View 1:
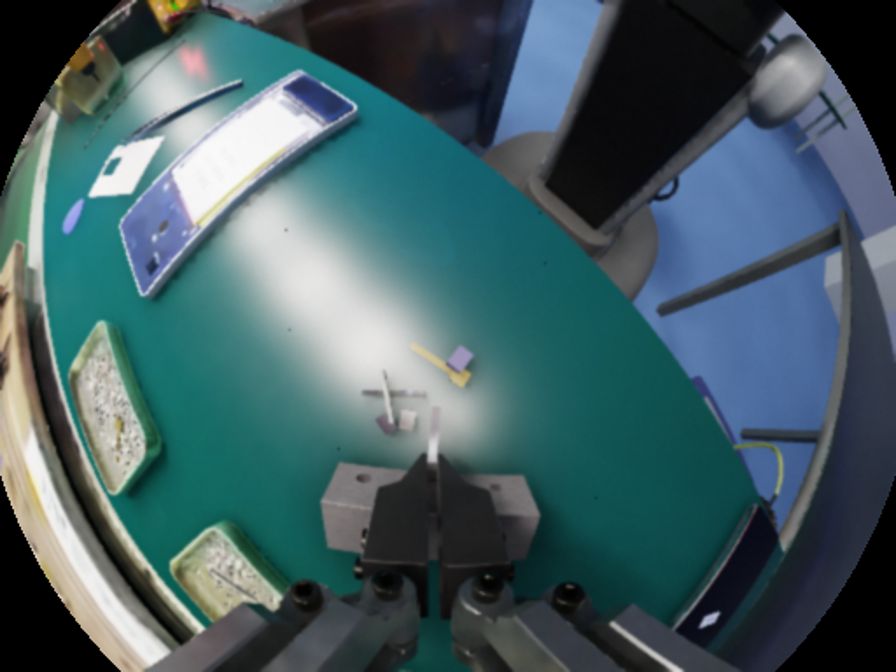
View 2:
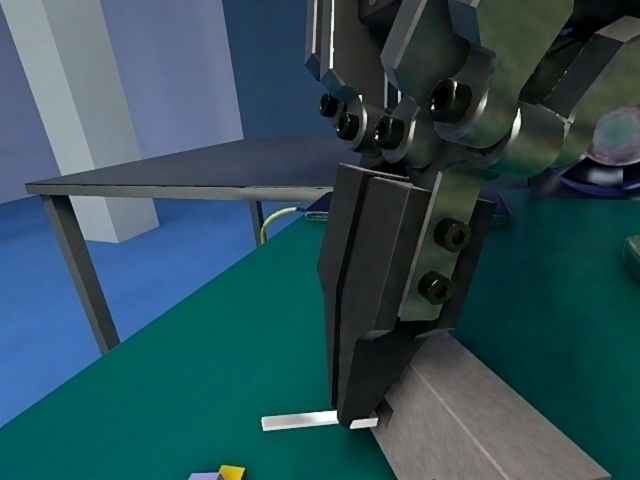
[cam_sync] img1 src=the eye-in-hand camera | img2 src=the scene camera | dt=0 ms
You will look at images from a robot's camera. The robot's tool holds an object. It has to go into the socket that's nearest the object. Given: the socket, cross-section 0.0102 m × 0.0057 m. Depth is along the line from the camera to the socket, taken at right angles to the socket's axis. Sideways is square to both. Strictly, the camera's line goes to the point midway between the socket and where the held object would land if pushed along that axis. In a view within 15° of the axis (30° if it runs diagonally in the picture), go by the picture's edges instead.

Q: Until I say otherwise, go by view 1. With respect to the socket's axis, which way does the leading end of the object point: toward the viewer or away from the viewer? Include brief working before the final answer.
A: If it were straight, the object would be seen about 55° from end-on
It's seen about 57° from end-on
Its back end leans 57 - 55 = 2° away from the viewer, so its leading end points toward the viewer
=> toward
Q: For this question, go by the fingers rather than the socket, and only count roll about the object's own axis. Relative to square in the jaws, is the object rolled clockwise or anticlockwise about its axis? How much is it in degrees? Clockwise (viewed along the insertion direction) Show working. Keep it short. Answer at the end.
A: Across its leading end, its midline runs from [420, 476] to [440, 477]
Square in the fingers, that would run from [420, 476] to [440, 477]
So it's rolled about 0°
=> 0 deg
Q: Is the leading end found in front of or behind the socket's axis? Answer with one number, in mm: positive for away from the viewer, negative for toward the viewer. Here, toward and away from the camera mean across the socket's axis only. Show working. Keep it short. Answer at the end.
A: View 1: leading end at [430, 477], socket at [430, 484]
View 2: leading end at [370, 411], socket at [380, 405]
Let g be the gap along the axis, d the offset away from view 1's camera, and s the offset to the right in view 1
s ≈ -0.1 mm
In view 1 it looks 2.9 mm out along the axis: 0.8 g + 0.6 d = 2.9
In view 2 it looks 1.4 mm across the axis (down is positive): 0.7 d - 0.72 s = 1.4
Solving: g = 2.2 mm, d = 1.9 mm
=> +1.9
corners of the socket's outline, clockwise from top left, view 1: [416, 479], [444, 481], [444, 490], [415, 488]
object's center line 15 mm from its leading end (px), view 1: [433, 440]
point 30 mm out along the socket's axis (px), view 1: [437, 410]
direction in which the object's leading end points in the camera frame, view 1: [-0.09, 0.99, 0.13]
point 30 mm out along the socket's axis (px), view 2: [266, 408]
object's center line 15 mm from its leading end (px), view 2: [316, 416]
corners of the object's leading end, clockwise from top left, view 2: [366, 397], [378, 417], [376, 426], [363, 405]
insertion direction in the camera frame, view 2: [0.92, 0.15, 0.37]
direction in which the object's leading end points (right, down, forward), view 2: [0.93, 0.10, 0.36]
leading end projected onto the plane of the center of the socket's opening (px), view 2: [378, 411]
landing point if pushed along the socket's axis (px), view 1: [430, 481]
